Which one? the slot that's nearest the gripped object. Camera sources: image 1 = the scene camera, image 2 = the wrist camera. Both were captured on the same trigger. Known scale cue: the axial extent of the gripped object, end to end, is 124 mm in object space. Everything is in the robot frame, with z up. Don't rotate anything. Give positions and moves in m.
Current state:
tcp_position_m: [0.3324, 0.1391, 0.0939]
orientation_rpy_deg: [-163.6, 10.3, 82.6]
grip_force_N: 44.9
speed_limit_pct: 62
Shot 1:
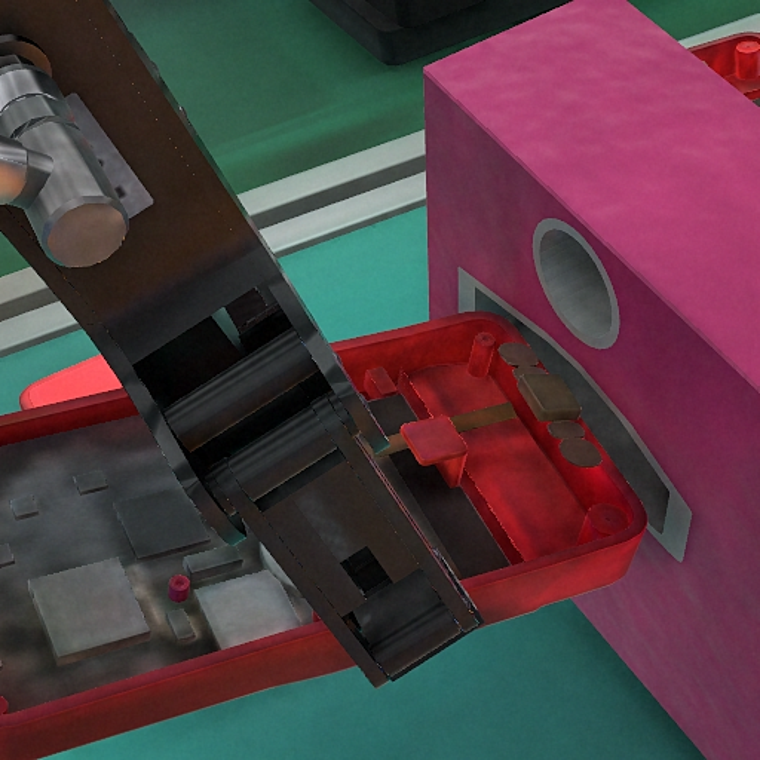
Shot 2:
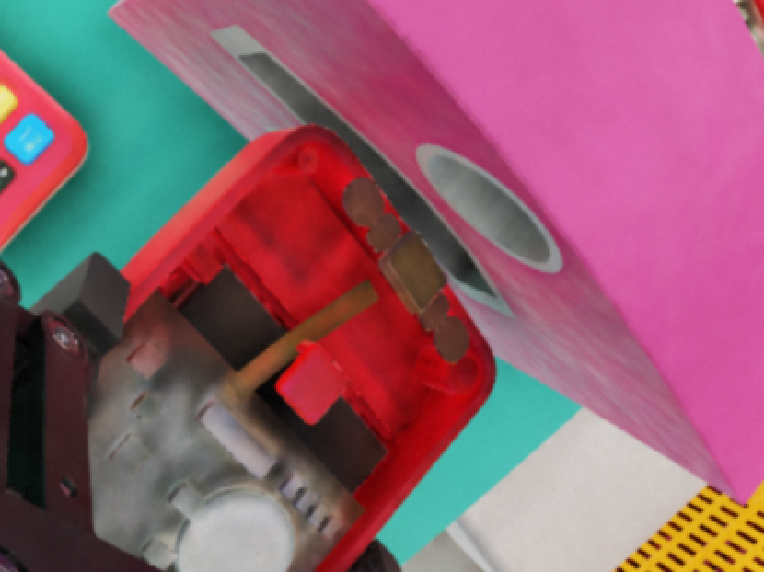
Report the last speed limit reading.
62%

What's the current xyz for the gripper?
[0.3324, 0.1391, 0.0939]

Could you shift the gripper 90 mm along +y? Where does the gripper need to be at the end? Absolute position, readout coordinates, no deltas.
[0.3324, 0.2291, 0.0939]
